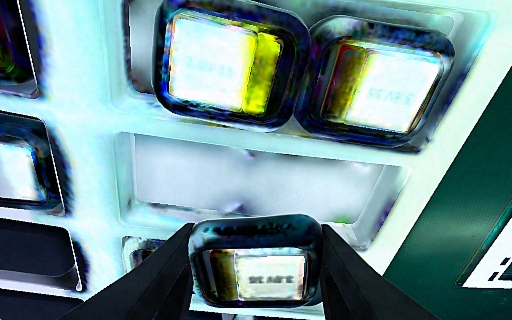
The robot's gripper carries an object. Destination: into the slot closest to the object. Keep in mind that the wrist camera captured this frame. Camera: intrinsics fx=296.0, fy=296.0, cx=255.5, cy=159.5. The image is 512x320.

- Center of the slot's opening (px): (255, 198)
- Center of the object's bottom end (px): (254, 248)
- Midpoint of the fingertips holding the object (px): (257, 235)
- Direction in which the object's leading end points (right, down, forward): [0.02, -0.52, 0.85]
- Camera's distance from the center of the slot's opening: 12.7 cm
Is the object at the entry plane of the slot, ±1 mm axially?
No
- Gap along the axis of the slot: 17.8 mm
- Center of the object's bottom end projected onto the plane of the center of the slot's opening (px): (255, 216)
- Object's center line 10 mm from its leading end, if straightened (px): (254, 270)
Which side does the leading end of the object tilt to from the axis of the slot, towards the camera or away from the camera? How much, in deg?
Away, 2°
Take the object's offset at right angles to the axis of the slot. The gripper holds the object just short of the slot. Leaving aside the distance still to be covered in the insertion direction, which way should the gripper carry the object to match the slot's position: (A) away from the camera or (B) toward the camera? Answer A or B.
B
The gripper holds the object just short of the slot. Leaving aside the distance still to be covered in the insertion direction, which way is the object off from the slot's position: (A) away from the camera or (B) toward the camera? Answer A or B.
A
